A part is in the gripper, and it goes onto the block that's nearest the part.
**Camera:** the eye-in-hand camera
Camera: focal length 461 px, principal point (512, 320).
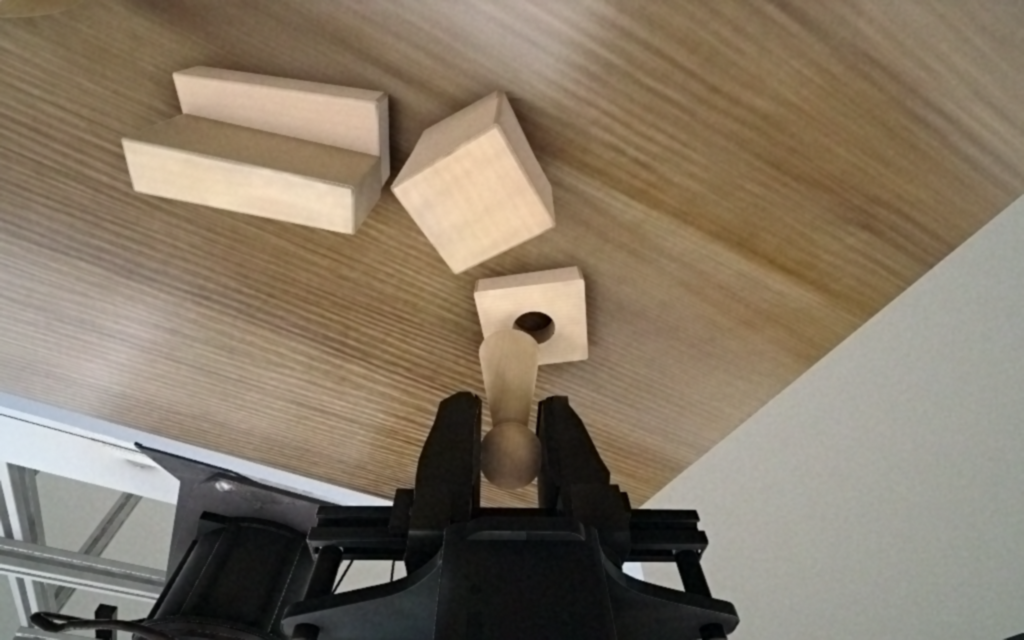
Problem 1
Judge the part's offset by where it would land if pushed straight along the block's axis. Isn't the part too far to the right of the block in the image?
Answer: No
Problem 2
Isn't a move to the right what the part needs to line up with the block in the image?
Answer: Yes
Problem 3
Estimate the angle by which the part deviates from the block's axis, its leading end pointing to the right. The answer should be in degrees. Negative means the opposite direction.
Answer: -1.0
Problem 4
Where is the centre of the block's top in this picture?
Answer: (534, 327)
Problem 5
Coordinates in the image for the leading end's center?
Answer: (509, 352)
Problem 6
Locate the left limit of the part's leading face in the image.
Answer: (479, 353)
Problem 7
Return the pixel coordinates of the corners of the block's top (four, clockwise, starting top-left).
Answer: (472, 292), (584, 278), (589, 360), (491, 370)
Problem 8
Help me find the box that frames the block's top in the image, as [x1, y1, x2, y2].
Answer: [472, 278, 589, 370]
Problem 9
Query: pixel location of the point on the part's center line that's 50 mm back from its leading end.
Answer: (510, 455)
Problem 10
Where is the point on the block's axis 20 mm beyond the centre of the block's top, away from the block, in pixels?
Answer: (536, 358)
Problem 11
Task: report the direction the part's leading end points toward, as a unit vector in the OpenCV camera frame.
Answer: [-0.01, -0.59, 0.81]
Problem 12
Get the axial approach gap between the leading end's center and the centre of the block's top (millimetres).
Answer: 16.3 mm
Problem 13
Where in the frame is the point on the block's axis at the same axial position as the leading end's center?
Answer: (535, 352)
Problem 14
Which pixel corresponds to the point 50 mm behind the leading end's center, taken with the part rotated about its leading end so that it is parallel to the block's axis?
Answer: (507, 456)
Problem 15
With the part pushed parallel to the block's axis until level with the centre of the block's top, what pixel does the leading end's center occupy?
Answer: (509, 328)
